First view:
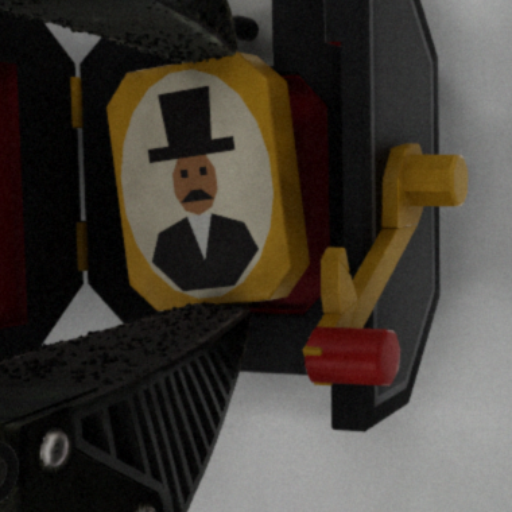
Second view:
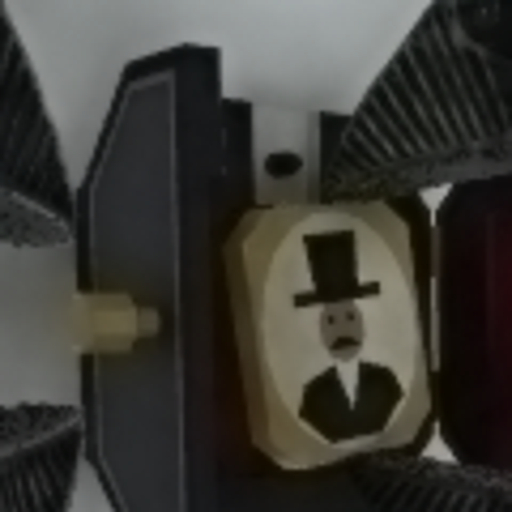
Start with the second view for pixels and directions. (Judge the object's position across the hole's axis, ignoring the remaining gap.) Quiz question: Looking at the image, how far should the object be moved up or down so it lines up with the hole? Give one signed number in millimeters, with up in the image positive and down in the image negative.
-2.4 mm
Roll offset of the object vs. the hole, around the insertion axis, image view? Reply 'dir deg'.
ccw 7.5
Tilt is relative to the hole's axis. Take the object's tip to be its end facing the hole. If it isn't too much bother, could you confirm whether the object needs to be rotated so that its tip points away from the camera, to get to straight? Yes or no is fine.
No
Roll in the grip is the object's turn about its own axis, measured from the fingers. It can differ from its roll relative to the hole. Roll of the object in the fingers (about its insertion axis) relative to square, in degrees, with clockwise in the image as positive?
-6.3°
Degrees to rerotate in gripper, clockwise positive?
+6.3°
